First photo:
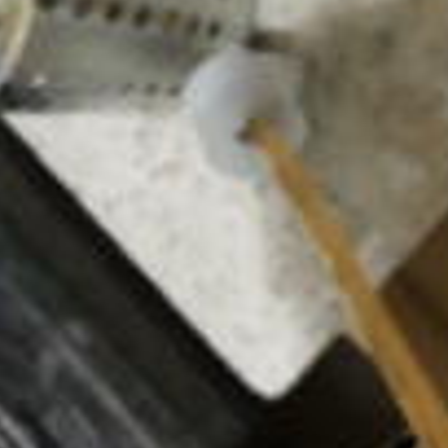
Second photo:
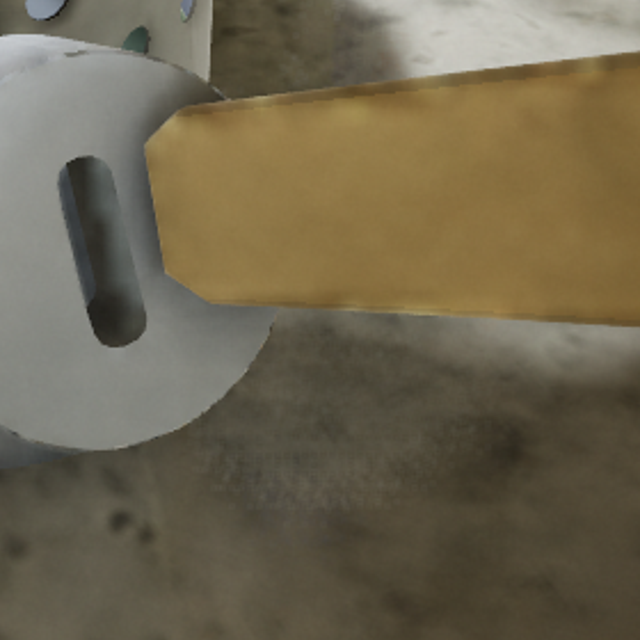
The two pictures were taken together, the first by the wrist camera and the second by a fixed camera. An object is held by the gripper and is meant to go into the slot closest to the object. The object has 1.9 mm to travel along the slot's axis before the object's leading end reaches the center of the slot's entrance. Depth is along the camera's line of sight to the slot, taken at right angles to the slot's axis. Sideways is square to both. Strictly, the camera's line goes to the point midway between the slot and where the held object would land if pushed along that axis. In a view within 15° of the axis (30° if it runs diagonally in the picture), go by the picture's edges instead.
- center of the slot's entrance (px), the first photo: (257, 140)
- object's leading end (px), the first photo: (262, 126)
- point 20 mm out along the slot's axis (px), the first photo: (275, 174)
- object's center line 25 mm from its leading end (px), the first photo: (280, 161)
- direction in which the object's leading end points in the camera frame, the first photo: [-0.35, -0.66, 0.67]
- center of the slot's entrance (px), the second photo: (101, 252)
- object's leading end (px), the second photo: (168, 206)
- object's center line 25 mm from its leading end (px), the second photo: (290, 199)
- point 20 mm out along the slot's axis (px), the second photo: (173, 292)
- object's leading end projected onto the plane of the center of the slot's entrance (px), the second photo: (161, 203)
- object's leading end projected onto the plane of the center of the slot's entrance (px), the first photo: (260, 123)

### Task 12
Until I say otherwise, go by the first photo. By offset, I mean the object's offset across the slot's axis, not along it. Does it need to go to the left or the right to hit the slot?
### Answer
left

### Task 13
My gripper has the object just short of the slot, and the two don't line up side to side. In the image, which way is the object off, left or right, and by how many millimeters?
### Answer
Right, 4.0 mm

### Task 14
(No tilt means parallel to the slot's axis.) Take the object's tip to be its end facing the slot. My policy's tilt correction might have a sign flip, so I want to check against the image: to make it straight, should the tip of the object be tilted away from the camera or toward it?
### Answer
The tip should be tilted toward the camera.

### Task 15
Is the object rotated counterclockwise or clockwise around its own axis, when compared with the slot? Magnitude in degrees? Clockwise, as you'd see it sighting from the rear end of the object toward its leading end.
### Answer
7.6° clockwise

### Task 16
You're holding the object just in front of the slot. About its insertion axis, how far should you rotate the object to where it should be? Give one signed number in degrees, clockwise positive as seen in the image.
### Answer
-7.6°

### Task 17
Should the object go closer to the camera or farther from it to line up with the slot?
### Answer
Farther

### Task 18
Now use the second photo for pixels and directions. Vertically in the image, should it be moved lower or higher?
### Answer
Lower

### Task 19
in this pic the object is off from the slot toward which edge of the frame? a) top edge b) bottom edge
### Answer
a

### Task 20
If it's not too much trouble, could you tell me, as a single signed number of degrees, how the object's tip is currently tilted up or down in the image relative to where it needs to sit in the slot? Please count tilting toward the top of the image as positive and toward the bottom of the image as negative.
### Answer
-10.6°
